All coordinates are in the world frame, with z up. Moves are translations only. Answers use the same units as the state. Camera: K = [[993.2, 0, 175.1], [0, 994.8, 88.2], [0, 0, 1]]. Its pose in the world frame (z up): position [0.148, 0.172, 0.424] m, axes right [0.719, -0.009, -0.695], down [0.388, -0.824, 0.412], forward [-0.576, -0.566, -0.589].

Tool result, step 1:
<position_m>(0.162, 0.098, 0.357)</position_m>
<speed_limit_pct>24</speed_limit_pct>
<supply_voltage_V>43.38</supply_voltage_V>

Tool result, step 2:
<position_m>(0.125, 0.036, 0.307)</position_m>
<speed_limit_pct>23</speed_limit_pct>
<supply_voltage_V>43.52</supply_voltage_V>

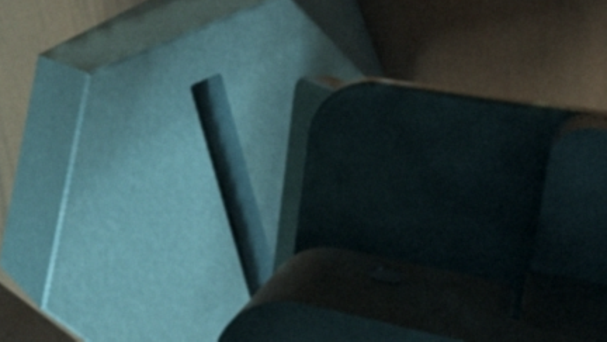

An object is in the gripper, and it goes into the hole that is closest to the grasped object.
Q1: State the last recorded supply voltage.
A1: 43.52 V

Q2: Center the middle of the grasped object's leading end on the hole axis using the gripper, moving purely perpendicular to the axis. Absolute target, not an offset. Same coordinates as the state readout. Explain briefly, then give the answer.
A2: Now at (0.125, 0.036, 0.307)
Move by (0.001, -0.004, 0.001)
x: 0.125 + 0.001 = 0.126
y: 0.036 - 0.004 = 0.032
z: 0.307 + 0.001 = 0.308
Answer: (0.126, 0.032, 0.308)
